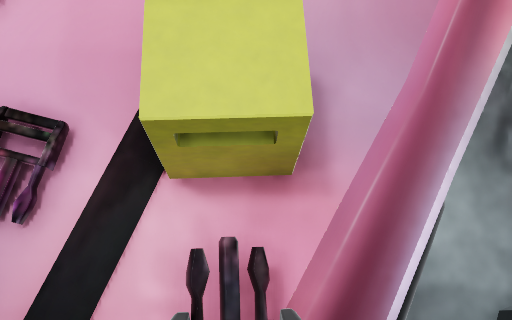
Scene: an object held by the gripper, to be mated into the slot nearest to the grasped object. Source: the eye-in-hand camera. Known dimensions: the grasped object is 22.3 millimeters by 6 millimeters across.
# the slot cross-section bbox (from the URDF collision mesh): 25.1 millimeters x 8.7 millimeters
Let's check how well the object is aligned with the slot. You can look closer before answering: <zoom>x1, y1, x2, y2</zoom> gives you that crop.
<zoom>120, 10, 430, 320</zoom>
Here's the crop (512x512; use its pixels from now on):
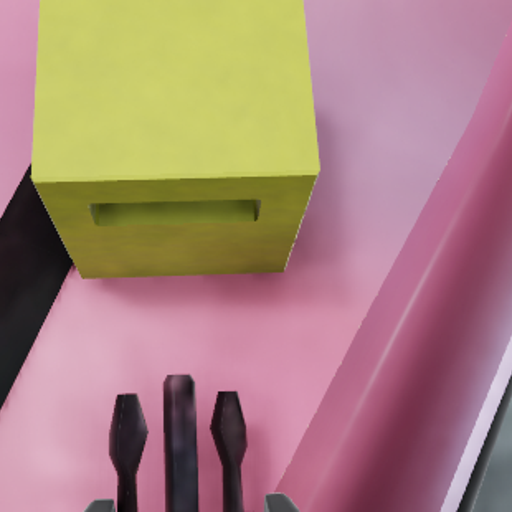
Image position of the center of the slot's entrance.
[176, 213]
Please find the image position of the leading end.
[178, 374]
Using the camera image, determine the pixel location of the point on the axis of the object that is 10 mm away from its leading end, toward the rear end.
[180, 444]
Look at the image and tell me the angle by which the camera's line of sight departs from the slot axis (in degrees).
67.3
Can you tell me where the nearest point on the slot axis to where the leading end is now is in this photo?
[179, 364]
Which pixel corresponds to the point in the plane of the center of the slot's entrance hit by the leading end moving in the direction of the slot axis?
[175, 231]
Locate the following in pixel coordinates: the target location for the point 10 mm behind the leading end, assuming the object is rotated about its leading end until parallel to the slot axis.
[180, 444]
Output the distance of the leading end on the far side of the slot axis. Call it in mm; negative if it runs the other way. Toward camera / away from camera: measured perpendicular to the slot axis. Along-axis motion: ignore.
7.7
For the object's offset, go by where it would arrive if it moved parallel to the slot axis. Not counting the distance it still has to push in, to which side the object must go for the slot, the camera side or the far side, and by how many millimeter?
To the camera side, 7.7 mm.
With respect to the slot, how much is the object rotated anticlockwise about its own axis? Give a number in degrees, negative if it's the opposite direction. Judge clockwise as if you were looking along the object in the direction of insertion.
-27.1
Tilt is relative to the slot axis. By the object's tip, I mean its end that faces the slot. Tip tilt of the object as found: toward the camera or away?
As found, the tip is tilted 7.5° toward the camera.
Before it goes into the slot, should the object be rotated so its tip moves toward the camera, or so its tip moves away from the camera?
It should be rotated so its tip moves away from the camera.
